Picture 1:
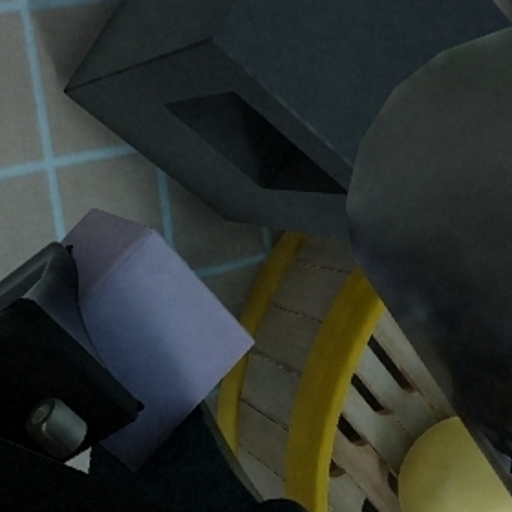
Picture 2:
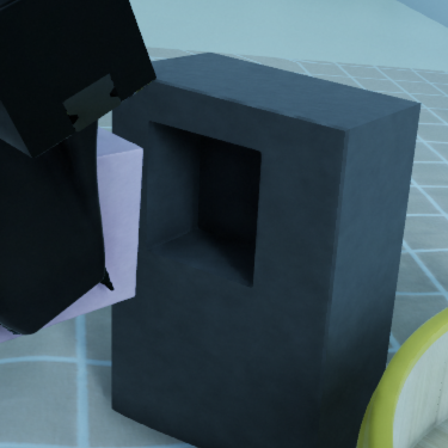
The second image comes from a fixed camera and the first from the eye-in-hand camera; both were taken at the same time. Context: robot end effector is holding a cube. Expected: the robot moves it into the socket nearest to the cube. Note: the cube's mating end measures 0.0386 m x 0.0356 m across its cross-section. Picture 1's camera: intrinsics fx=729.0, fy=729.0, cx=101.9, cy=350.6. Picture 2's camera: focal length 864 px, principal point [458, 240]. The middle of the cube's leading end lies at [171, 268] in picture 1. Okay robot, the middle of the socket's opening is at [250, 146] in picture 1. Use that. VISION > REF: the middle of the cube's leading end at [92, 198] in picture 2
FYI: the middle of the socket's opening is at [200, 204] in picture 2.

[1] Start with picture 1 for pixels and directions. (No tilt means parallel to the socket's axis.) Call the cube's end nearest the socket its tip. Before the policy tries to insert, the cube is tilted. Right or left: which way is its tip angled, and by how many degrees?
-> Right, 9 degrees
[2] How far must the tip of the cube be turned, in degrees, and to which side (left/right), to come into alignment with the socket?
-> 9 degrees, left
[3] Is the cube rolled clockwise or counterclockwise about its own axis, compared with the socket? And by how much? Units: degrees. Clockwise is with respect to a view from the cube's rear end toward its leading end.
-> clockwise, 4°
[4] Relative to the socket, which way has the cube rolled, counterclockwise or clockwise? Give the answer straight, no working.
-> clockwise
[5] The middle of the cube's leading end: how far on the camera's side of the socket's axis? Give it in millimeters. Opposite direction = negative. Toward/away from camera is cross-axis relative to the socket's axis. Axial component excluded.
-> 11.2
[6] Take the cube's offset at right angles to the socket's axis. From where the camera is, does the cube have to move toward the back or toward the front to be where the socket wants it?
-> back
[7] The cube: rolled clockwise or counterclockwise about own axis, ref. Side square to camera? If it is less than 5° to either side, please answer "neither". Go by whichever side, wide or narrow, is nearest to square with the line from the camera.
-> clockwise
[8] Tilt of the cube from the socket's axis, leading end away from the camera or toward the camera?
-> away
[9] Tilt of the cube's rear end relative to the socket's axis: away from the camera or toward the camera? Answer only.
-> toward
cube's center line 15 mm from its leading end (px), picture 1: [126, 317]
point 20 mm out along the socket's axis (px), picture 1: [204, 216]
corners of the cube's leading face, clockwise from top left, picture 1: [91, 205], [158, 224], [259, 339], [180, 301]
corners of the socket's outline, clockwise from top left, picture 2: [148, 120], [261, 151], [252, 288], [146, 252]
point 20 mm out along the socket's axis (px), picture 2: [151, 224]
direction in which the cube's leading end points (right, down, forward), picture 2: [0.53, -0.23, 0.82]
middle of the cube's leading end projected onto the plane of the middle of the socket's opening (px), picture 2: [189, 166]
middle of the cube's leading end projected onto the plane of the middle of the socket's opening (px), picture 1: [259, 134]
